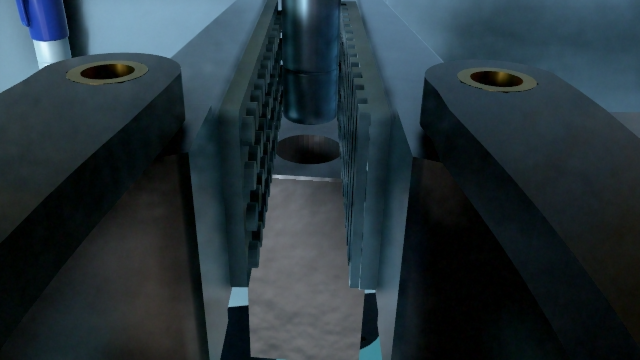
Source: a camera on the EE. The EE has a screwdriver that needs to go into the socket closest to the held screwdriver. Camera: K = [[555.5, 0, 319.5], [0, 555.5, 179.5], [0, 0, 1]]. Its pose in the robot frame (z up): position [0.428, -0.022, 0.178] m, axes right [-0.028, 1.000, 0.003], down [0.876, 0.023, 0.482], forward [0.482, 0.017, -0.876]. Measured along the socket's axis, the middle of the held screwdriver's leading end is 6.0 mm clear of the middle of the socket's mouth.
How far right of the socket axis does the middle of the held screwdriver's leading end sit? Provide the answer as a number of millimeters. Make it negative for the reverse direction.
0.1
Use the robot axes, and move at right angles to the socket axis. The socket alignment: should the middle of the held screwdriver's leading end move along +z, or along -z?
+z
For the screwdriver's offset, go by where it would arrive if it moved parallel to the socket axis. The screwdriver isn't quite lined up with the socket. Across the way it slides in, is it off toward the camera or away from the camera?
away
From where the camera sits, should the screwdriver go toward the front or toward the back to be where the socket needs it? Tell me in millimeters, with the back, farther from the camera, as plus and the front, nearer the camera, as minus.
-3.2 mm
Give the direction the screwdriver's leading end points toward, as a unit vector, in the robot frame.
[1.00, 0.01, 0.00]
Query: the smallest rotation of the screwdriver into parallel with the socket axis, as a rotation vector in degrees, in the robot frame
[0, 0, -1]
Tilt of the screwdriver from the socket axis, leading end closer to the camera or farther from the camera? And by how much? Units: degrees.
0.3 degrees farther
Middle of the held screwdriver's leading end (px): x=310, y=114
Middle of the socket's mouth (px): x=308, y=148
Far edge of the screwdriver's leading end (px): x=310, y=104
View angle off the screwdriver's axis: 67.6 degrees
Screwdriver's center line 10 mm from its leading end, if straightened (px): x=311, y=66
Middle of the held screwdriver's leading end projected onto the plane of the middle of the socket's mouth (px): x=309, y=141
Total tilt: 0.6 degrees
